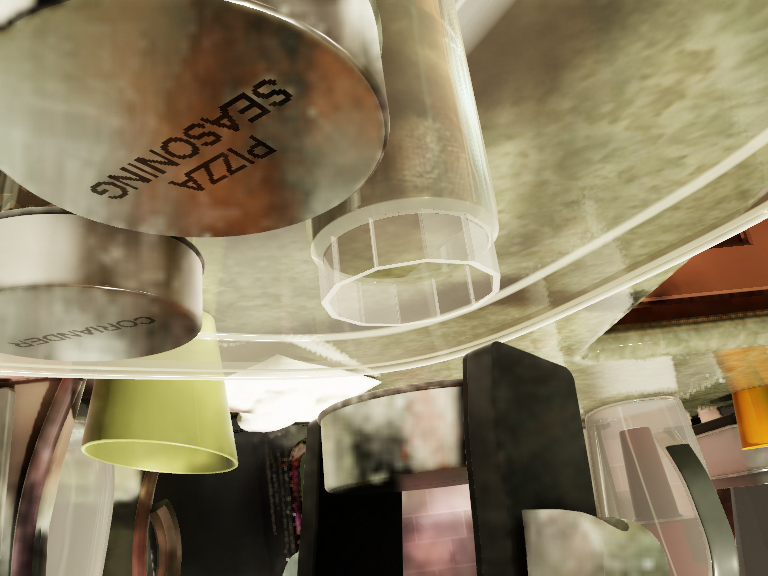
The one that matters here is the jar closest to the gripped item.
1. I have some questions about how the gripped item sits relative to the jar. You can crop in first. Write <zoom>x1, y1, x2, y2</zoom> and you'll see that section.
<zoom>230, 170, 550, 490</zoom>
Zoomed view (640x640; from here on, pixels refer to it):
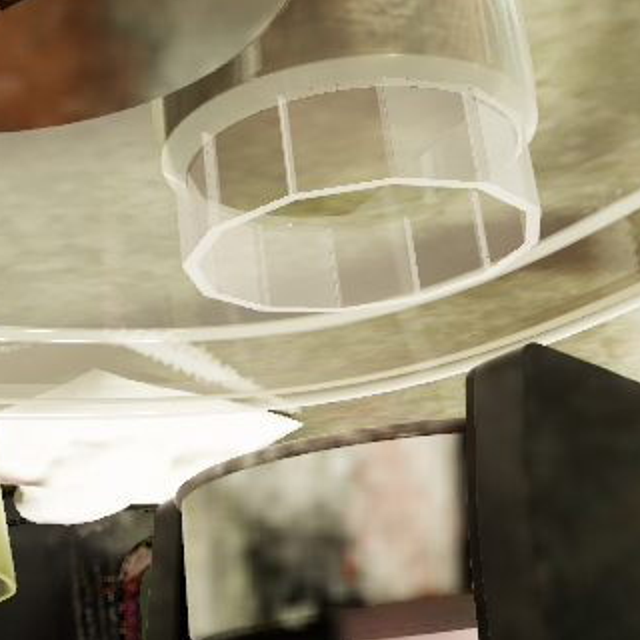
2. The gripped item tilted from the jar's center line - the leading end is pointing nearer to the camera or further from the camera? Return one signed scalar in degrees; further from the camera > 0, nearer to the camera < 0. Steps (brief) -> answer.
If it were straight, the gripped item would be seen about 80° from end-on
It's seen about 79° from end-on
Its tail end leans 80 - 79 = 1° nearer to the camera, so its leading end points further from the camera
Final answer: 1
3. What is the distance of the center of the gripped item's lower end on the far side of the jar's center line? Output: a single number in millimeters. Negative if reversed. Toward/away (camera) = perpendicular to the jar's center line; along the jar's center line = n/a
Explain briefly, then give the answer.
Leading end at (400, 473), jar at (363, 254)
Gap along the axis ≈ 22.7 mm
Pushed straight on, it lands at (369, 260)
Its miss has a component of 6.8 px further from the camera
Scale that way ≈ 3.28 px/mm
Offset = 6.8 / 3.28 = 2.1 mm
Final answer: 2.1
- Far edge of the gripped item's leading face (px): (405, 509)
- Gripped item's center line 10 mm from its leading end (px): (414, 576)
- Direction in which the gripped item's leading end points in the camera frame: [-0.10, -0.92, 0.38]
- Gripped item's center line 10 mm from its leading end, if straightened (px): (415, 576)
